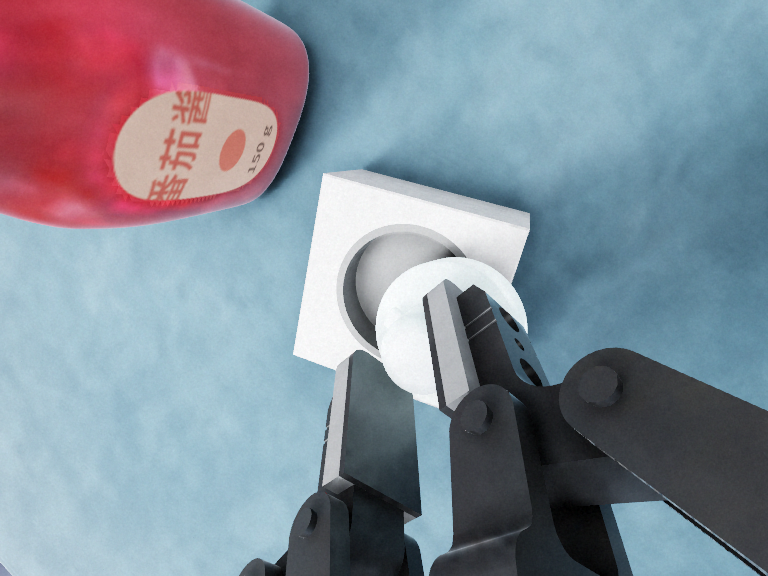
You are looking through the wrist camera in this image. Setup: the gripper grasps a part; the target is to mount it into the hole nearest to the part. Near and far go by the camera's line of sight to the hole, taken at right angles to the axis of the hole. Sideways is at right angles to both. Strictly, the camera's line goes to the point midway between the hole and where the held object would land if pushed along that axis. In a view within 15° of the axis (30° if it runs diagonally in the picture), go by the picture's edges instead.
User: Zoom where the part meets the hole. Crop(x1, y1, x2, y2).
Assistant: crop(280, 100, 720, 540)
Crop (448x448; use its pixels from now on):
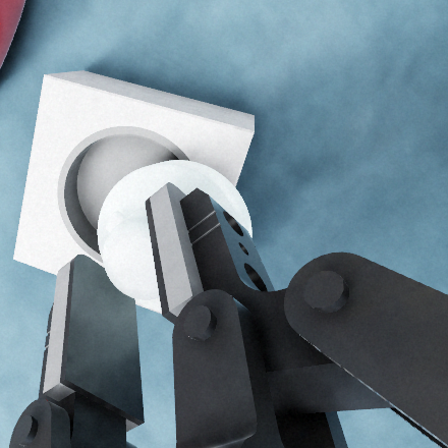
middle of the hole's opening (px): (127, 201)
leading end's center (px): (179, 229)
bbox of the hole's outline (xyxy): [64, 134, 196, 264]
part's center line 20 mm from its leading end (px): (158, 245)
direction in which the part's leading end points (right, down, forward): [0.42, -0.14, 0.90]
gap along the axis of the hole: 6 mm
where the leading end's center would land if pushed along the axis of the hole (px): (182, 222)
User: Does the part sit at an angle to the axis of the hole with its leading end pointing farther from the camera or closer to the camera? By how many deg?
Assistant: 3 degrees farther
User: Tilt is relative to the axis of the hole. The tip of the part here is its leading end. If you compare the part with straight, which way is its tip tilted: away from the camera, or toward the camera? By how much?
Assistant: Away from the camera, 3 degrees
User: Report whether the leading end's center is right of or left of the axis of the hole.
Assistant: right
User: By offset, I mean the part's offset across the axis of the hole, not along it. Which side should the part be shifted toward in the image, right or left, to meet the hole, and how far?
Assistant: Left, 18 mm
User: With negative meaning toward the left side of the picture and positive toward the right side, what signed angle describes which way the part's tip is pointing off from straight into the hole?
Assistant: +10°
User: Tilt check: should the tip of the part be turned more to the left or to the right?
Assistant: left
